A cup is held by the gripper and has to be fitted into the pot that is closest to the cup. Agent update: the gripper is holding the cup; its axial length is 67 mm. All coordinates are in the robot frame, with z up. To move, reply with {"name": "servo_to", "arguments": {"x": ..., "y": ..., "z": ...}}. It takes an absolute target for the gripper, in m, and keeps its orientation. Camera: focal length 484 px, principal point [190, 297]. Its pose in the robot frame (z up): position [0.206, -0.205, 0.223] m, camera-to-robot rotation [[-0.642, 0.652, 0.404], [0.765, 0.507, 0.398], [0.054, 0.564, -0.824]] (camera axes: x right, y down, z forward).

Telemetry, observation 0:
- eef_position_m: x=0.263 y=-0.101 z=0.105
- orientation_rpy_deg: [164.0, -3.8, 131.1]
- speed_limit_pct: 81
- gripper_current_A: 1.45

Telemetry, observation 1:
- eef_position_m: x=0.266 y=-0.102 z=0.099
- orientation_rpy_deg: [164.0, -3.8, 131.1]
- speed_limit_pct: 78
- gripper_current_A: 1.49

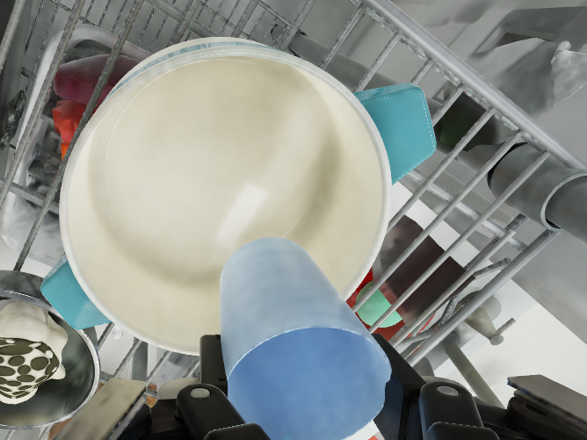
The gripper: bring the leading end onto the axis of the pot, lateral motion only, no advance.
{"name": "servo_to", "arguments": {"x": 0.261, "y": -0.128, "z": 0.099}}
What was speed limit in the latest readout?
78%
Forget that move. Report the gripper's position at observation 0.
x=0.263 y=-0.101 z=0.105
